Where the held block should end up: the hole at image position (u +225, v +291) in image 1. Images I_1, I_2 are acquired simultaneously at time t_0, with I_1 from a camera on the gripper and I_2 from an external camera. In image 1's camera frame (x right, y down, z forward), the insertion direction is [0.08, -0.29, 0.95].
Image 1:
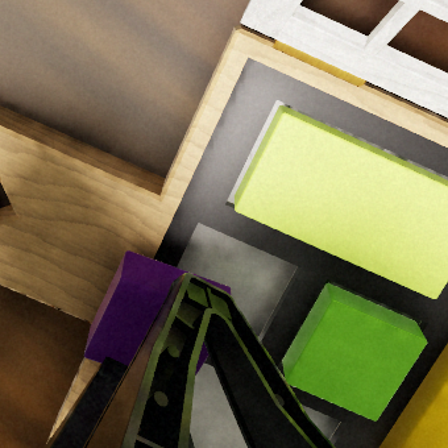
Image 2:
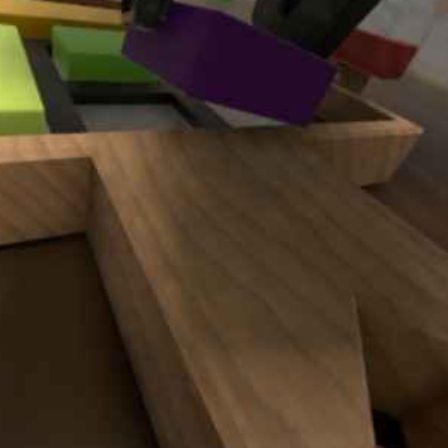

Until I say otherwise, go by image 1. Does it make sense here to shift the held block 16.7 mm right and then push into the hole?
No. Tilt the held block's back end 2° left and 14° toward the camera, pivoting on its leading end. Then make that move, and push it straight in.
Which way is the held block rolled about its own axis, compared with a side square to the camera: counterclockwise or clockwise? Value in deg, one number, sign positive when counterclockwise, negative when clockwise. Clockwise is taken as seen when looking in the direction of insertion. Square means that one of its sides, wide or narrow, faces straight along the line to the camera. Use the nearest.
-17
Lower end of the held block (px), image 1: [159, 306]
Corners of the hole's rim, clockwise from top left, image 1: [197, 222], [302, 267], [252, 357], [152, 315]
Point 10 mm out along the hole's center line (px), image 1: [226, 309]
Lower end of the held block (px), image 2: [208, 90]
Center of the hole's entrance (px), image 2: [143, 117]
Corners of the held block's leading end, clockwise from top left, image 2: [118, 54], [221, 86], [308, 130], [186, 97]
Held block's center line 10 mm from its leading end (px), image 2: [230, 34]
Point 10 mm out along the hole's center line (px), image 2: [150, 76]
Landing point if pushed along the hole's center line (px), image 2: [191, 152]
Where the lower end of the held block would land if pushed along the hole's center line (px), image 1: [163, 283]
